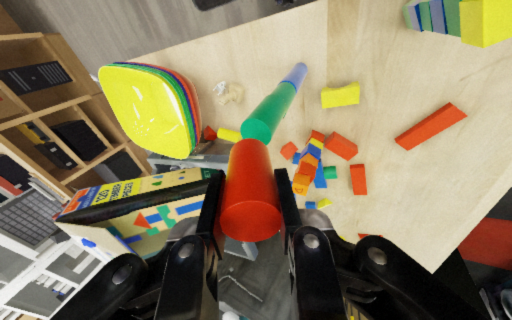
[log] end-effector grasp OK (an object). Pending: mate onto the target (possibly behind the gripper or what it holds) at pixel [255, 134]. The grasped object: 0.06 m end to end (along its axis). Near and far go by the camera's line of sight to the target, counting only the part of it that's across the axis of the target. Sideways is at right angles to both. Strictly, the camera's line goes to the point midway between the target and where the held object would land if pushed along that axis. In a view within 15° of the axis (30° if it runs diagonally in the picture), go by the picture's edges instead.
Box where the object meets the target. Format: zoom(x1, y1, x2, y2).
zoom(180, 40, 360, 220)
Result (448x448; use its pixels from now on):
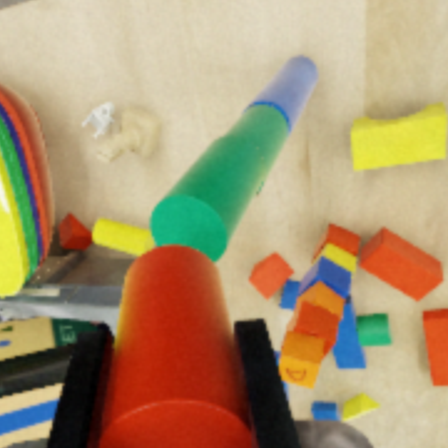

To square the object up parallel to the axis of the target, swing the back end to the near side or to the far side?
Far side

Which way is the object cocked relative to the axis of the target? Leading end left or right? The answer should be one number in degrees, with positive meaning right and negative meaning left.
-16

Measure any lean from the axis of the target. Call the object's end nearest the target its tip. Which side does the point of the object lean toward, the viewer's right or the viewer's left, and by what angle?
The viewer's left, 16°

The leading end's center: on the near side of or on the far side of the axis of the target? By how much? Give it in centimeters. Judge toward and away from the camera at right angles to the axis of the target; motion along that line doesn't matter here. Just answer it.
Near side, 0.32 cm

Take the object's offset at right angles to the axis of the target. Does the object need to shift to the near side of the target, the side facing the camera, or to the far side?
far

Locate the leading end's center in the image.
(173, 288)

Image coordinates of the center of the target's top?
(187, 234)

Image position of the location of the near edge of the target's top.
(206, 204)

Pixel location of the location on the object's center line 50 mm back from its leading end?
(176, 417)

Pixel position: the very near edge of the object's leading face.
(195, 248)

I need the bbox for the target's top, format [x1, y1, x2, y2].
[149, 196, 226, 268]

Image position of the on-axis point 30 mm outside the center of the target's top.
(152, 284)

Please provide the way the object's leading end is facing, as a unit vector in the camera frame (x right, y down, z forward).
[-0.04, -0.55, 0.84]

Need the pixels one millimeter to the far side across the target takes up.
2.3

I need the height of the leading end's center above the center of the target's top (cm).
2.95 cm

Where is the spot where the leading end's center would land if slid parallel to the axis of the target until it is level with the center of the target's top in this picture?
(204, 237)
